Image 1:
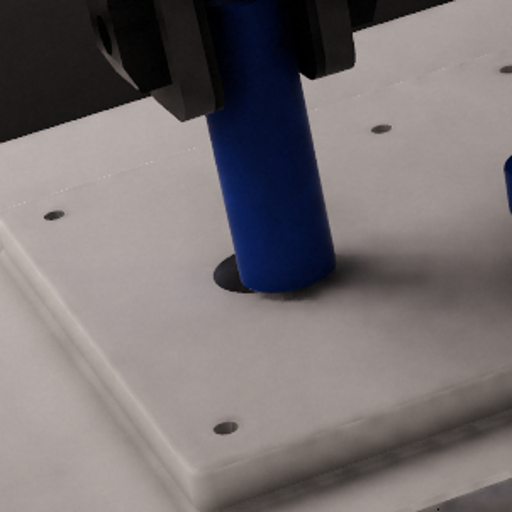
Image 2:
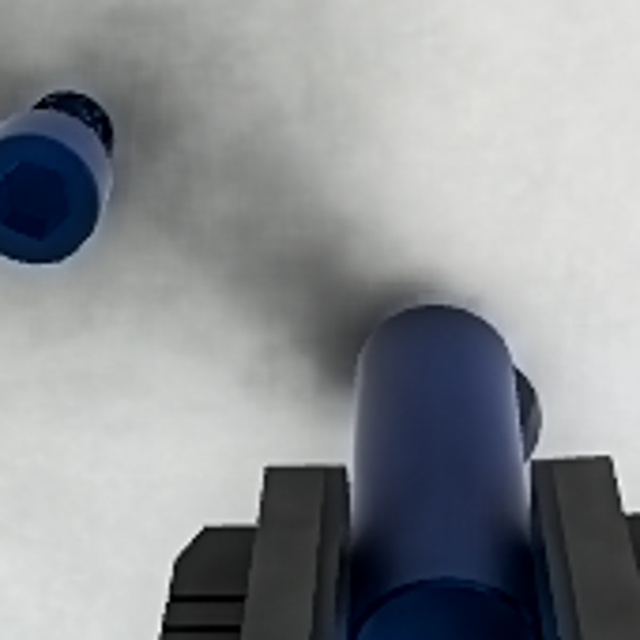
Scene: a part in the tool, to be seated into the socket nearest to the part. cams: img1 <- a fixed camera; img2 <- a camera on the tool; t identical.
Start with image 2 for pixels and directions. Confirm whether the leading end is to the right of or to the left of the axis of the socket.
Left
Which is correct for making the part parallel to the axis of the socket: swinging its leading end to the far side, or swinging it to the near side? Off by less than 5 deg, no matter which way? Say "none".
none
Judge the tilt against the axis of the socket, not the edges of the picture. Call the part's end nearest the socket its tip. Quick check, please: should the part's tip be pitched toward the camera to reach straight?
No
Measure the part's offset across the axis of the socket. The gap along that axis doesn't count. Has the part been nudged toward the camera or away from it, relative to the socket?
Toward it
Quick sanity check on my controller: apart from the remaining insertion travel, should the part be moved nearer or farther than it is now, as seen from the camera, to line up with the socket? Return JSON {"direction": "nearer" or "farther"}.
{"direction": "farther"}
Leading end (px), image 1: (289, 272)
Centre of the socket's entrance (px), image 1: (264, 267)
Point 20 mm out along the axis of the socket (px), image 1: (244, 158)
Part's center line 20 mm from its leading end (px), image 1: (265, 160)
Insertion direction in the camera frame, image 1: [0.19, 0.85, 0.48]
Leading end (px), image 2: (435, 372)
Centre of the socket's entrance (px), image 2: (457, 422)
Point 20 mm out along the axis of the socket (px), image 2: (462, 515)
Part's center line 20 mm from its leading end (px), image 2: (438, 475)
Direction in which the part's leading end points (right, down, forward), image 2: [-0.08, -0.36, 0.93]
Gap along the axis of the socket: 1 mm
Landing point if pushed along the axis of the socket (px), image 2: (434, 370)
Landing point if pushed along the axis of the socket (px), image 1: (289, 276)
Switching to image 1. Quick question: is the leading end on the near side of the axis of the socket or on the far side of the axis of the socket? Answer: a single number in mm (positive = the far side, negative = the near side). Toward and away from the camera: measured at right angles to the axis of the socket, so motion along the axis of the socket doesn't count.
-5
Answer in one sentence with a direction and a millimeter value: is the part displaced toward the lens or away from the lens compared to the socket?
It is displaced 5 mm toward the lens.
